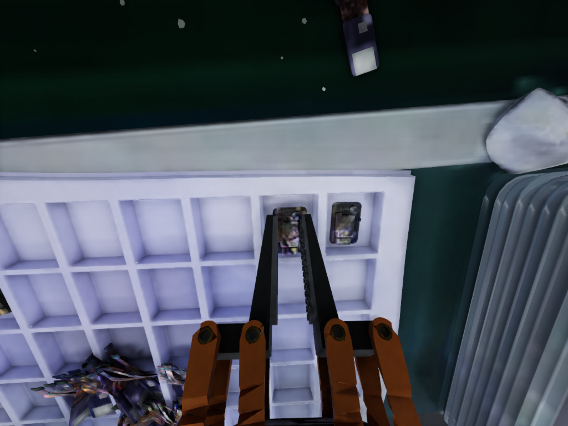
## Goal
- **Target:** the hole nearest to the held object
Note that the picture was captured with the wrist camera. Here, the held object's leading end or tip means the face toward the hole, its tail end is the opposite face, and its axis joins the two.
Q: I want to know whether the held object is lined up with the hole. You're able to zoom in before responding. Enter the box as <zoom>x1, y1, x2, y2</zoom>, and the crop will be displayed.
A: <zoom>210, 150, 350, 290</zoom>
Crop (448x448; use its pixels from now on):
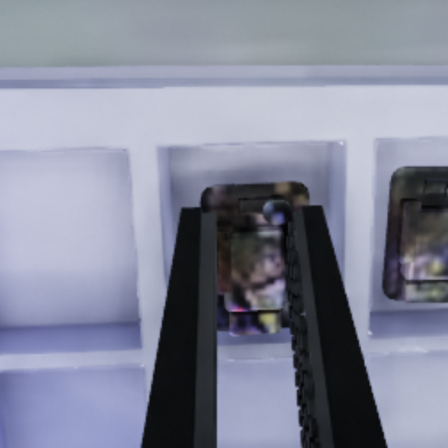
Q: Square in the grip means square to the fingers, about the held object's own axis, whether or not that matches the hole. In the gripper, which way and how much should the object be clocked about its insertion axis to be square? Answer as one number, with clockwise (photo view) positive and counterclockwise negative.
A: 2°
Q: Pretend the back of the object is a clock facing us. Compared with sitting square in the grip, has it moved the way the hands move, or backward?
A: It has moved backward, 2°.
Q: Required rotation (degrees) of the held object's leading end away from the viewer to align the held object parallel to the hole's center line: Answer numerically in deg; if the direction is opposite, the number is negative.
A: 4
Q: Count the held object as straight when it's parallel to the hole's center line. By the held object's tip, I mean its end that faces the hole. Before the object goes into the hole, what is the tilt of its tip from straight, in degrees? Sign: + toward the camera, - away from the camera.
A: +4°
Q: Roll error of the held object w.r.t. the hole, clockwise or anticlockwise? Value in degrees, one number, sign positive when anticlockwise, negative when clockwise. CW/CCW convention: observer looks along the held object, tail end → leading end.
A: 1
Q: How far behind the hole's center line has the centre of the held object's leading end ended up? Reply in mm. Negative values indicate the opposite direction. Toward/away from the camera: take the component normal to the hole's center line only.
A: 0
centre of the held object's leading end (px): (256, 258)
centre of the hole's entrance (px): (254, 248)
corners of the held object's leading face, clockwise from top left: (198, 185), (309, 179), (308, 324), (208, 330)
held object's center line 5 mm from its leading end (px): (258, 266)
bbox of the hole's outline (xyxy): [156, 139, 347, 348]
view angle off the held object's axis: 25 degrees
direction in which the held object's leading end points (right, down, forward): [-0.04, -0.33, 0.94]
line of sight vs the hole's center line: 20 degrees
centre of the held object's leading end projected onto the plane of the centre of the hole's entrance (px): (254, 248)
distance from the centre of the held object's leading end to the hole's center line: 0 mm
